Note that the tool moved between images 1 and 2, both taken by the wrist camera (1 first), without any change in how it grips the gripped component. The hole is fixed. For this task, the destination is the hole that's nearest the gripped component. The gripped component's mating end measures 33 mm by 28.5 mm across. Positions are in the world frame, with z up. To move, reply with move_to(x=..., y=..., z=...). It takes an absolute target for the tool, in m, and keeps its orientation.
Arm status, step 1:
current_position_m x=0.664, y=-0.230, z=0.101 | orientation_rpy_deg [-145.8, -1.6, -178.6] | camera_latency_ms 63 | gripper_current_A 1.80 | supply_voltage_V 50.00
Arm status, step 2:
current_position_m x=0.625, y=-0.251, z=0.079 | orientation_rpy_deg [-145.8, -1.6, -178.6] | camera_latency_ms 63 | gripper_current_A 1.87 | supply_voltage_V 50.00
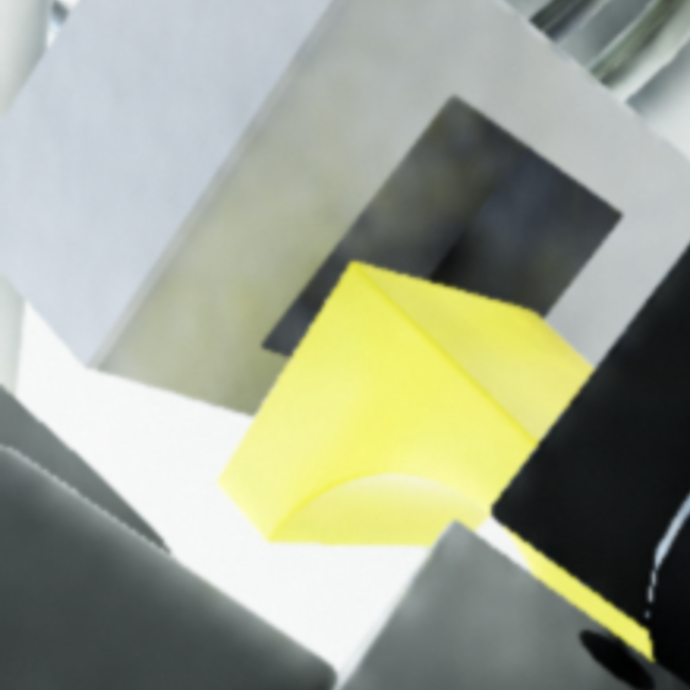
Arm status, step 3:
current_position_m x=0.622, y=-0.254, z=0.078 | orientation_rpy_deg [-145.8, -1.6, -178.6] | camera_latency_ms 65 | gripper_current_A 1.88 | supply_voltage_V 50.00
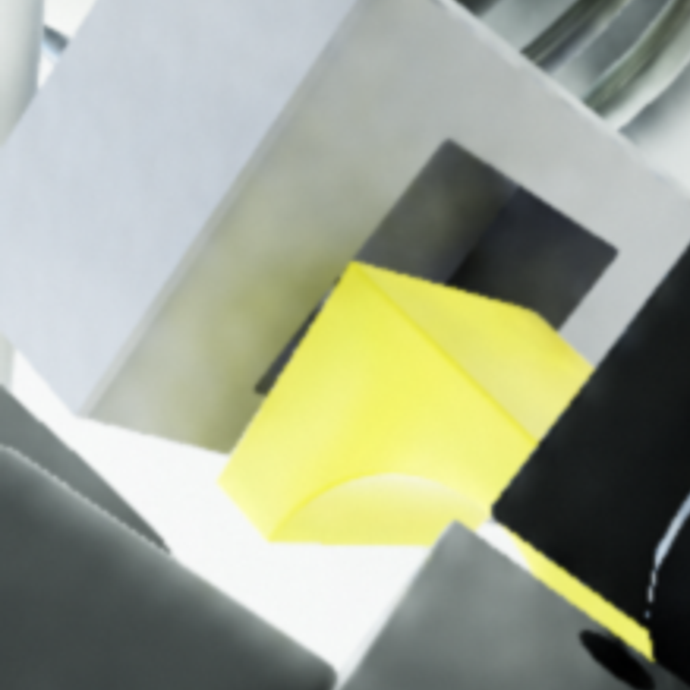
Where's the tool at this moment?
x=0.622, y=-0.254, z=0.078
